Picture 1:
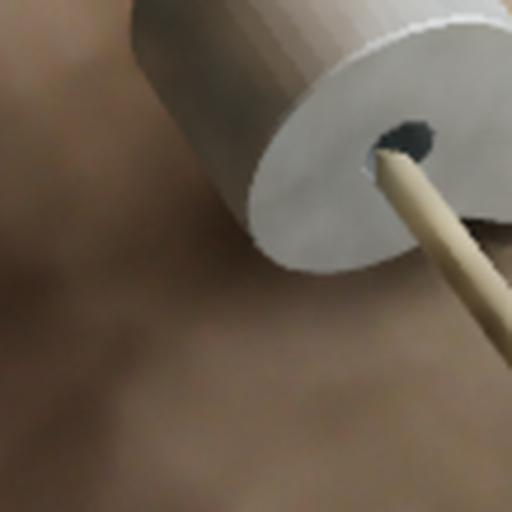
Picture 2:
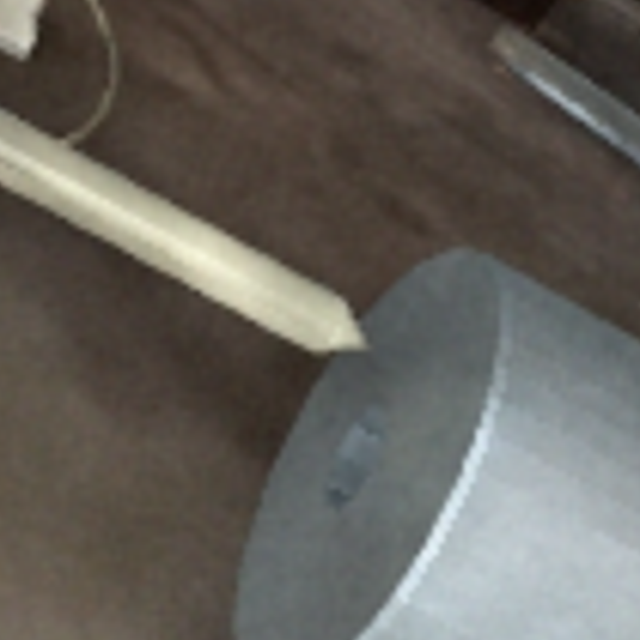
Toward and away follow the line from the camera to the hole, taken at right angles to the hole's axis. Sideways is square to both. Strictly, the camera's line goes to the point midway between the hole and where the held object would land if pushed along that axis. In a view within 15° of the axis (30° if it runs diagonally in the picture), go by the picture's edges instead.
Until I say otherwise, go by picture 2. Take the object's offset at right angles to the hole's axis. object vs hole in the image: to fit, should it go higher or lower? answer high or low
low

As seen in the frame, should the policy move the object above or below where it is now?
Below
